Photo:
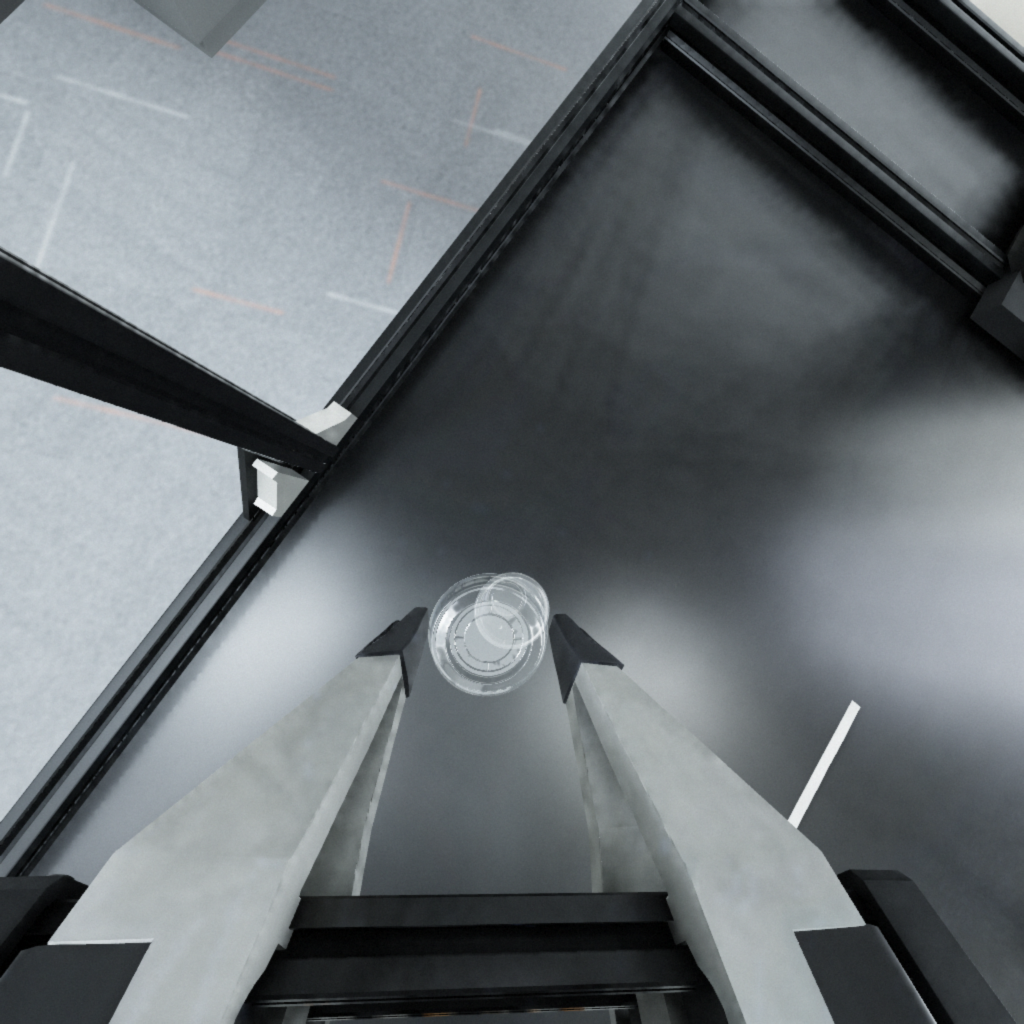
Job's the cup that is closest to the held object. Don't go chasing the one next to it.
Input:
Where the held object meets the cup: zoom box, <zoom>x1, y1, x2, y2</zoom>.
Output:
<zoom>370, 530, 580, 740</zoom>
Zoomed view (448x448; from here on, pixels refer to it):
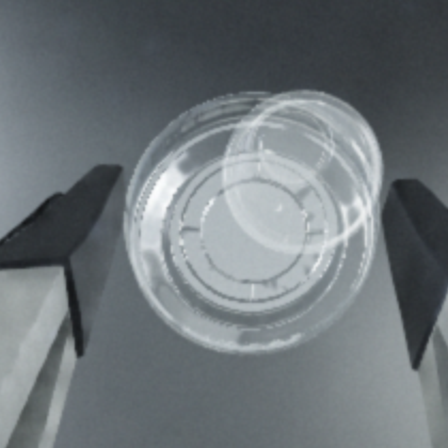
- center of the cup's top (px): (303, 172)
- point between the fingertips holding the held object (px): (255, 209)
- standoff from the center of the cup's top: 58.5 mm
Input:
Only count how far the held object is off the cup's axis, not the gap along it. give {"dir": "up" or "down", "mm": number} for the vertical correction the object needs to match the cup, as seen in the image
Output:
{"dir": "down", "mm": 6.3}
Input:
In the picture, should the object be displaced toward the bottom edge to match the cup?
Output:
Yes
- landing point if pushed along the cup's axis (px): (247, 150)
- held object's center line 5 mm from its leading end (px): (253, 231)
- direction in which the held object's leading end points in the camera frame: [-0.07, -0.07, 0.99]
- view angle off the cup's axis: 15 deg
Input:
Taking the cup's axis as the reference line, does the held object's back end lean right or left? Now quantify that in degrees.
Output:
left, 1 deg
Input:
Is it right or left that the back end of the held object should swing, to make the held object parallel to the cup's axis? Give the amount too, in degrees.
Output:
right, 1 deg
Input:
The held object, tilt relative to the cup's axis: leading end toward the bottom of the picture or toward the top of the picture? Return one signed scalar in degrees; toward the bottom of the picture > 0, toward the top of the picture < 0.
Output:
-7
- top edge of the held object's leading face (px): (254, 91)
